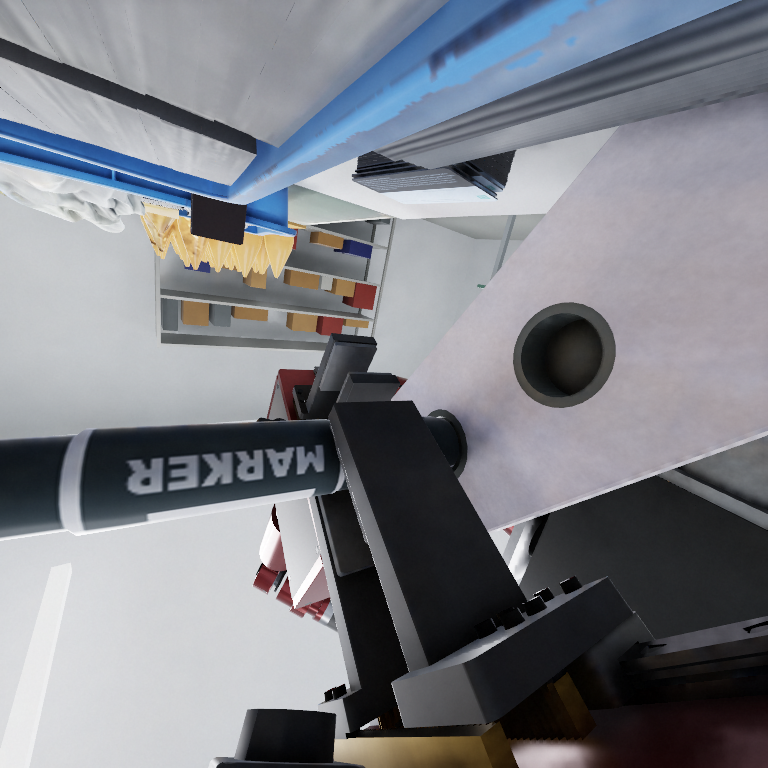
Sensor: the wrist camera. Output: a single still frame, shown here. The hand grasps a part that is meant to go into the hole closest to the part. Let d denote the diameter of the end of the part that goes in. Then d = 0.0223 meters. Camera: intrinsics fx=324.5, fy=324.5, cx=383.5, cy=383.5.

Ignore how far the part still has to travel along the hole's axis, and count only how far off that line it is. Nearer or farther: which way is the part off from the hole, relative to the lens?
Nearer

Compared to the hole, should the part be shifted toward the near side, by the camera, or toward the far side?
Toward the far side, 2 mm.

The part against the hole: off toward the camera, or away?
toward the camera
